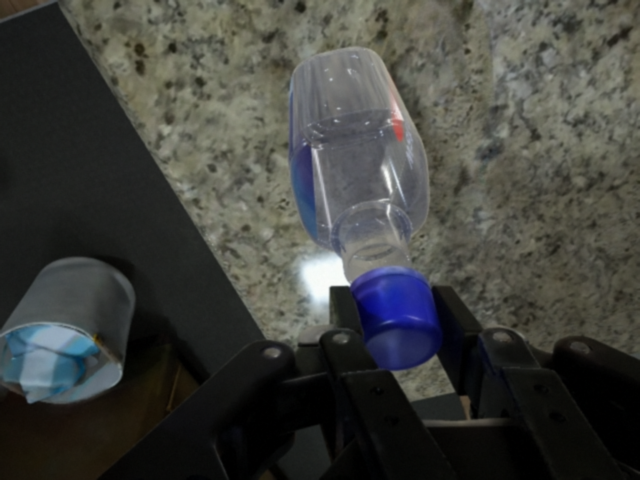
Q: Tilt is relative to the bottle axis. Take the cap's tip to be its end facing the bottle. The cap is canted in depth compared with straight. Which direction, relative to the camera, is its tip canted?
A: Toward the camera
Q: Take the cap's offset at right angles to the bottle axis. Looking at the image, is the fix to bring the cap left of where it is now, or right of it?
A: The fix is to bring it left.
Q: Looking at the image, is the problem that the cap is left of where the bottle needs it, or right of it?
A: It's right of it.
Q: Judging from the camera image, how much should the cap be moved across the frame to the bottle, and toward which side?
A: 2 mm toward the left
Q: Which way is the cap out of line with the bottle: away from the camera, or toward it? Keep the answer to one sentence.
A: It is out of line away from the camera.
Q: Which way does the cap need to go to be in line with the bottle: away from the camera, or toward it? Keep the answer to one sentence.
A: It needs to go toward the camera.
